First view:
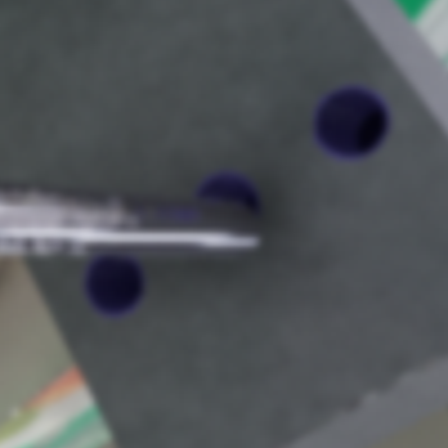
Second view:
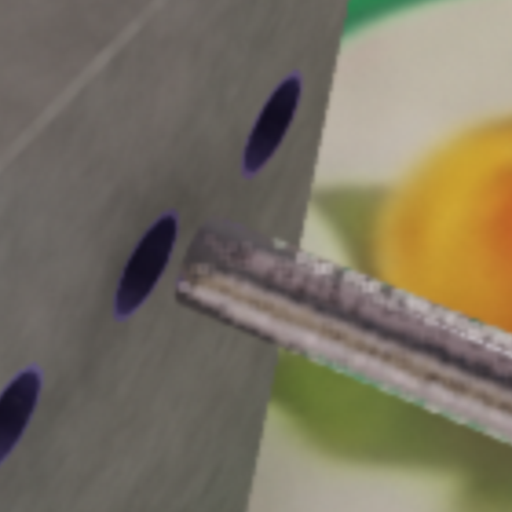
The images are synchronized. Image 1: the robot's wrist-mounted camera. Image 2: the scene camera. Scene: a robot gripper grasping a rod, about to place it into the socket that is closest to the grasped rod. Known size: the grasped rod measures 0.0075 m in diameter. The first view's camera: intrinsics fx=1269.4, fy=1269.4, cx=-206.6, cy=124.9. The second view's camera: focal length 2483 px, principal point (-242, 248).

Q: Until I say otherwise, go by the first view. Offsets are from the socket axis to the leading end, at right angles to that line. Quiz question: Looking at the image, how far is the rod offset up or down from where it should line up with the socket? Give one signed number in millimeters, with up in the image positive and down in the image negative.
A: -3 mm
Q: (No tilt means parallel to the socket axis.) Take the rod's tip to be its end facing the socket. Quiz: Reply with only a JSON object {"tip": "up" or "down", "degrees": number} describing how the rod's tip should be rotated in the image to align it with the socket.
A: {"tip": "down", "degrees": 5}
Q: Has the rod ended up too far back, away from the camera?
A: No
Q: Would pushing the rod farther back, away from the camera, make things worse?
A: No
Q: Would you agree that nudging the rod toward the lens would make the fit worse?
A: Yes
